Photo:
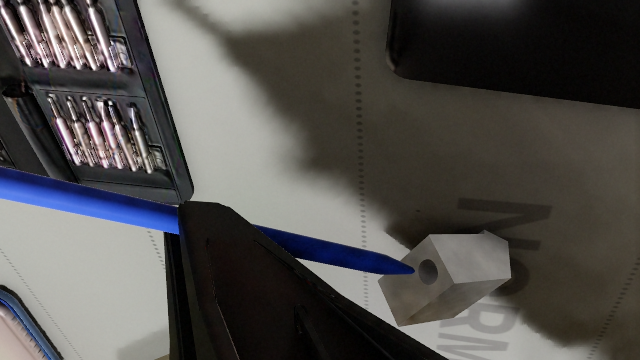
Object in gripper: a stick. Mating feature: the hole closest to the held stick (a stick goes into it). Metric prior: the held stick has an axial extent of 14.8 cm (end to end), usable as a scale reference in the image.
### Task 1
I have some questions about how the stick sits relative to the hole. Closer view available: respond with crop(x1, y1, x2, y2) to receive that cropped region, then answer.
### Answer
crop(330, 190, 470, 330)
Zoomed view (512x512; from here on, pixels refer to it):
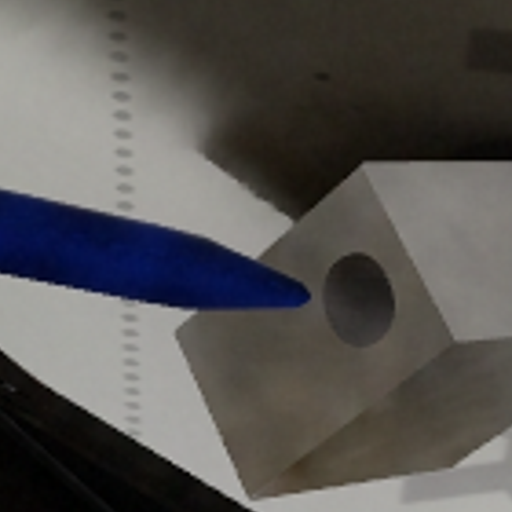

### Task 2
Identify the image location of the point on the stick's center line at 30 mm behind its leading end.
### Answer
(13, 234)

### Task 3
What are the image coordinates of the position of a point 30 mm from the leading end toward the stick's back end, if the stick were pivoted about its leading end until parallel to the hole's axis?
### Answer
(30, 316)

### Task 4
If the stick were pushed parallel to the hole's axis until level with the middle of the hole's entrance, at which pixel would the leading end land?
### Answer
(372, 291)

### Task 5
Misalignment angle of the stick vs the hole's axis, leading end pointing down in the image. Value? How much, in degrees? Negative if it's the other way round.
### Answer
+12

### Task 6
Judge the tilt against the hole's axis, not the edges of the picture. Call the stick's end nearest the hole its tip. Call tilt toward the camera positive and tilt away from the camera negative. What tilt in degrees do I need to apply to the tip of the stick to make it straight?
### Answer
-4°

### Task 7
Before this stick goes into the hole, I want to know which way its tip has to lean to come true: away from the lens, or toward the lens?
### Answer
Away from the lens

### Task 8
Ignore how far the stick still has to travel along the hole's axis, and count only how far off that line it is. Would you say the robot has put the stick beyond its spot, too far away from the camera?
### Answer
No

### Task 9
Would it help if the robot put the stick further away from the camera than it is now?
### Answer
Yes
